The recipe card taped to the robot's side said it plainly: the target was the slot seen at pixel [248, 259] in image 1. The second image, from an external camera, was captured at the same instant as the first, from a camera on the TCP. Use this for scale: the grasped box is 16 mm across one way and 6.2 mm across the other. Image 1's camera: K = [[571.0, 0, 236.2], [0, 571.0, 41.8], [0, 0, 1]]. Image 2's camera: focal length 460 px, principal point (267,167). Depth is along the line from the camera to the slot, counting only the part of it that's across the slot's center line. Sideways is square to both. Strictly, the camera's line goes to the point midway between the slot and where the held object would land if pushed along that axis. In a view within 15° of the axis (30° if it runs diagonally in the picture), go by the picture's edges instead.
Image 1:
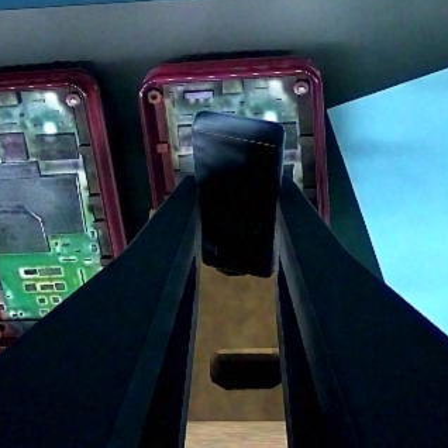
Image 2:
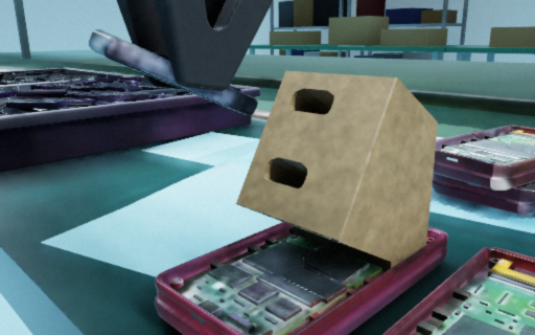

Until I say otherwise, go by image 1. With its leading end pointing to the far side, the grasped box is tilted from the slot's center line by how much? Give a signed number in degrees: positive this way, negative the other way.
-4
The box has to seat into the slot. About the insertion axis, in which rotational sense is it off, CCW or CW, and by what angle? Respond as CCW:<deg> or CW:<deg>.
CW:12
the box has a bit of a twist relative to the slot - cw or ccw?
cw
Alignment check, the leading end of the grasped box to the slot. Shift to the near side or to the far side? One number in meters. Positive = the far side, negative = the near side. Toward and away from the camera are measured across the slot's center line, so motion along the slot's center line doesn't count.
0.013
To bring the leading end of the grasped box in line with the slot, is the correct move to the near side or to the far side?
Far side
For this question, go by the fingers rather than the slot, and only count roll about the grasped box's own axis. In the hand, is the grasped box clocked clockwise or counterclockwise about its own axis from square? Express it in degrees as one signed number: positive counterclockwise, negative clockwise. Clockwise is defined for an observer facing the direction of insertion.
-13
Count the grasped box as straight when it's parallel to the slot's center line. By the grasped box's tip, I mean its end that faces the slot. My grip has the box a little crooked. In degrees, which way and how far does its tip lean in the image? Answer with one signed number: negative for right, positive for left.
8°
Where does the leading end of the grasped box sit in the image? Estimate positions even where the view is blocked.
(238,263)
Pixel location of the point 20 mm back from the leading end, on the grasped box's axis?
(238,212)
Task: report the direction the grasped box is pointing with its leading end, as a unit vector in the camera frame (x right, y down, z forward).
[0.00, 0.76, 0.65]
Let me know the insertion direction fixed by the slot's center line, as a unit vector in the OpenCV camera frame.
[0.12, 0.69, 0.72]
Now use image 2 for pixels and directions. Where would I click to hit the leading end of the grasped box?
(243,103)
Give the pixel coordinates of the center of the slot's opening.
(285,171)
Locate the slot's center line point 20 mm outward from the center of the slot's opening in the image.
(247,152)
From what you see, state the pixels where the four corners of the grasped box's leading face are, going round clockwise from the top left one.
(233,89), (261,101), (254,118), (227,105)
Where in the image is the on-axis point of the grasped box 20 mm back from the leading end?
(188,79)
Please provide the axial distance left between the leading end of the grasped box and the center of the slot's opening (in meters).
0.028 m
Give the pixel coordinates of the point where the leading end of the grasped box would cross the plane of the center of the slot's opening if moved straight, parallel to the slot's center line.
(296,136)
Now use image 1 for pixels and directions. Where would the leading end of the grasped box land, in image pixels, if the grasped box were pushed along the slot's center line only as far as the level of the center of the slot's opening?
(251,309)
